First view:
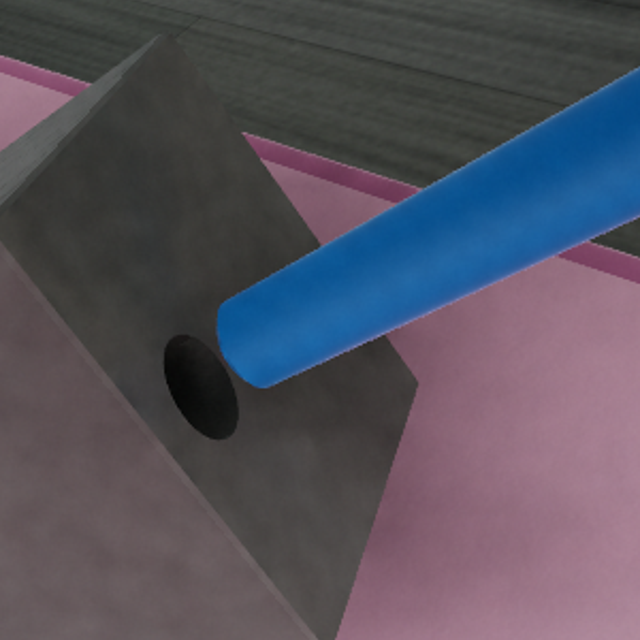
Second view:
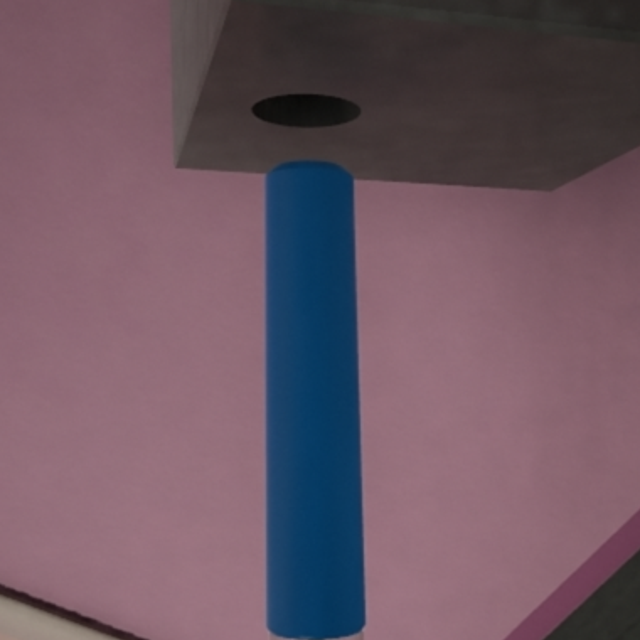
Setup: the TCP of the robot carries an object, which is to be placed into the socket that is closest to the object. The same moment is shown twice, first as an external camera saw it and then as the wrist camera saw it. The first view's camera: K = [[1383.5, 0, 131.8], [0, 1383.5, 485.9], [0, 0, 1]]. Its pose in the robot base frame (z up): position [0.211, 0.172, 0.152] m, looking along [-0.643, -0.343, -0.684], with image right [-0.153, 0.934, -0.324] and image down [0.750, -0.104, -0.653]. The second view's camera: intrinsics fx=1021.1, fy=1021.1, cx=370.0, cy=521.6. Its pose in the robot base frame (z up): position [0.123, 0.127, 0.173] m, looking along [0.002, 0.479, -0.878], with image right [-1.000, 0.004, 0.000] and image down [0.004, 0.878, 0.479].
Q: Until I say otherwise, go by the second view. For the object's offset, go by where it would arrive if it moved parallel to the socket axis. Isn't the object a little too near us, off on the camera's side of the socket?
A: Yes

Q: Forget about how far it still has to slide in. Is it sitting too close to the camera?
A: Yes

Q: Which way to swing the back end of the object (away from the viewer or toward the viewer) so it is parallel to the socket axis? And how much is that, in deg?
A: 1 deg toward
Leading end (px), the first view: (239, 347)
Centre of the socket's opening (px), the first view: (201, 386)
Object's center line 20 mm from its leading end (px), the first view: (455, 237)
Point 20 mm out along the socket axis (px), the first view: (403, 282)
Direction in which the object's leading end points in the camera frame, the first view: [-0.74, 0.35, 0.57]
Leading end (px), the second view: (309, 168)
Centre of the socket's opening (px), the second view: (306, 111)
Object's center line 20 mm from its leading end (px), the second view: (312, 399)
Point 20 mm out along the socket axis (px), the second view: (308, 340)
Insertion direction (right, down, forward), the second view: [0.00, -1.00, -0.09]
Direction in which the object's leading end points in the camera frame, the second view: [-0.01, -0.99, -0.11]
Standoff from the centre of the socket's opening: 5.3 mm
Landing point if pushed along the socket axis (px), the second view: (308, 106)
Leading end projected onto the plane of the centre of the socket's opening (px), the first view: (190, 374)

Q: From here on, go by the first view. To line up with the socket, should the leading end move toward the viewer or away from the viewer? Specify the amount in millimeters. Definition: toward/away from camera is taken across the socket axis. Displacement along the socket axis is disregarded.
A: 0.6 mm away

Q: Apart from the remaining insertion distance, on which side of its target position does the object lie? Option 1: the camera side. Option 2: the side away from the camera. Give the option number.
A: 1
